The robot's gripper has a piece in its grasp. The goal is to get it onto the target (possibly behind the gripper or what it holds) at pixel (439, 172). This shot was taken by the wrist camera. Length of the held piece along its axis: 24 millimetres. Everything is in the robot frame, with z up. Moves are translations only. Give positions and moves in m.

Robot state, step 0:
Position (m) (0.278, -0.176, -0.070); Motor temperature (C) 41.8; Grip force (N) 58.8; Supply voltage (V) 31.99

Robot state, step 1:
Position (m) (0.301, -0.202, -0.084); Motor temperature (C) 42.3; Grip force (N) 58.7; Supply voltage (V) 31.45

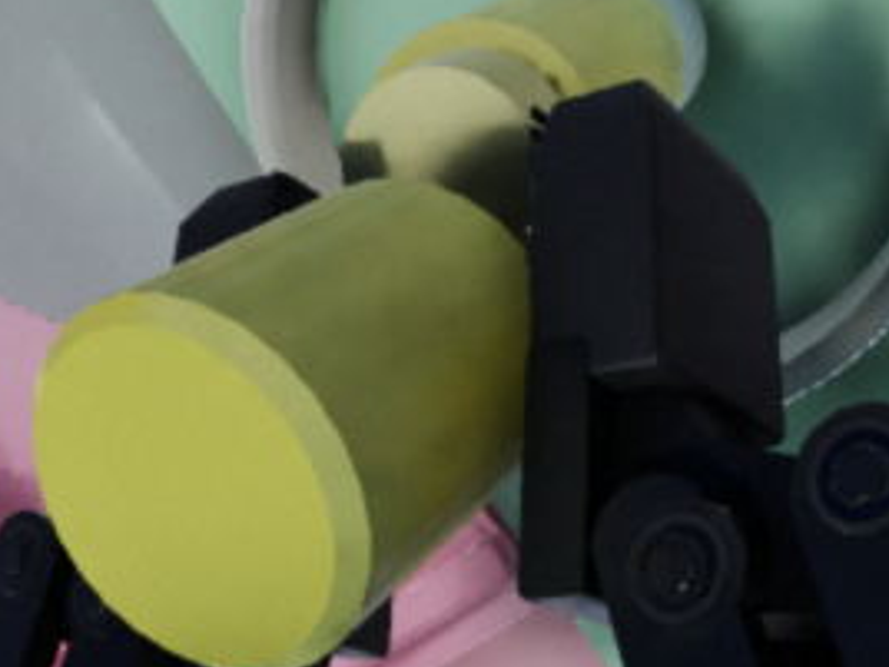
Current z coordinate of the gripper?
-0.084 m
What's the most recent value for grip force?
58.7 N
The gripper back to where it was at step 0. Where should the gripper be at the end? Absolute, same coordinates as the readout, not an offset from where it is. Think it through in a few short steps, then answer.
Now at (0.301, -0.202, -0.084)
Move by (-0.023, 0.026, 0.014)
x: 0.301 - 0.023 = 0.278
y: -0.202 + 0.026 = -0.176
z: -0.084 + 0.014 = -0.070
Final answer: (0.278, -0.176, -0.070)
